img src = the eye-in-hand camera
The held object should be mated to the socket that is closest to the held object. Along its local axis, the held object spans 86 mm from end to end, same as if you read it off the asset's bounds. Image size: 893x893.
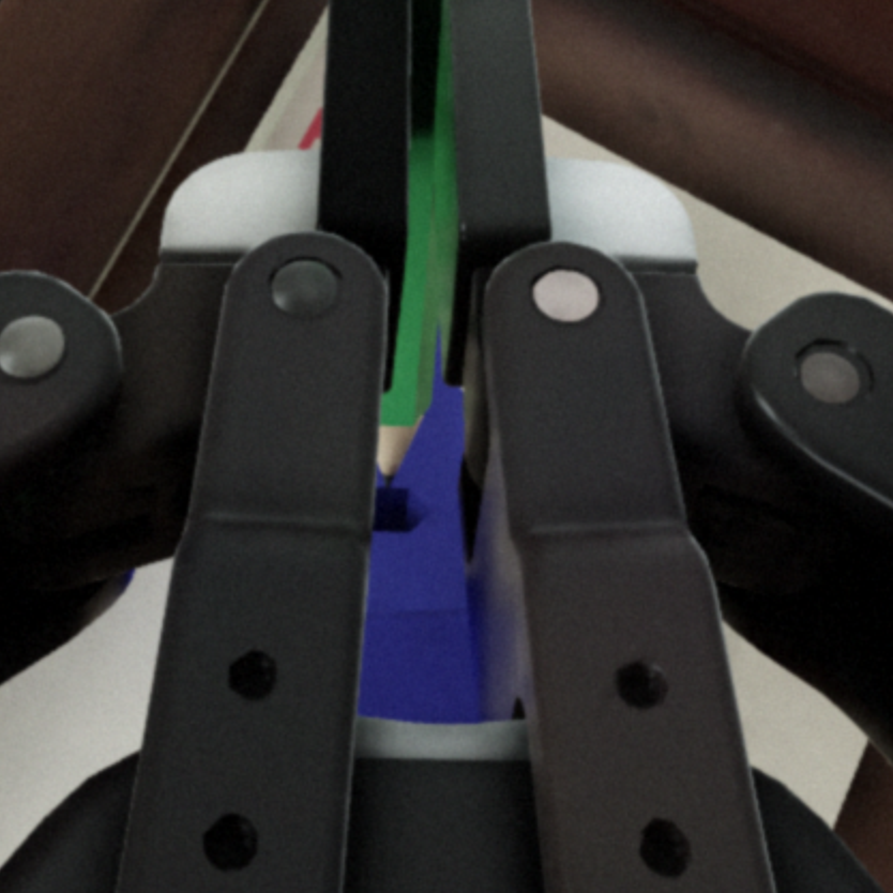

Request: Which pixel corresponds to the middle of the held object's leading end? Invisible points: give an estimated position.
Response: [387, 487]
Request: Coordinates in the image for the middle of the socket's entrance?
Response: [389, 509]
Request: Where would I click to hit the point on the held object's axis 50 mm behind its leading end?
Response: [418, 83]
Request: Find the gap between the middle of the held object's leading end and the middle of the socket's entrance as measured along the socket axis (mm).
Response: 2 mm
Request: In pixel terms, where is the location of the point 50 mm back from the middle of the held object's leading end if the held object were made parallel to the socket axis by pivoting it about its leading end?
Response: [417, 54]
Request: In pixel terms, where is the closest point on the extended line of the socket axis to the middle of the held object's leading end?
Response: [390, 489]
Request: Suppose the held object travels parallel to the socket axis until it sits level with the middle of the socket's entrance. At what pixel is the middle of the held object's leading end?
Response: [386, 508]
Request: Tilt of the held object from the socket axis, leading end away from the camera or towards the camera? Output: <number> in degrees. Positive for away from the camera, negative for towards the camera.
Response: 7.8
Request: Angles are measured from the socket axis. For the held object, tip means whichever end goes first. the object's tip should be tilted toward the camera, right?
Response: yes
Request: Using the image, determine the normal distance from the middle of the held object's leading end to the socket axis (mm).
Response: 0 mm
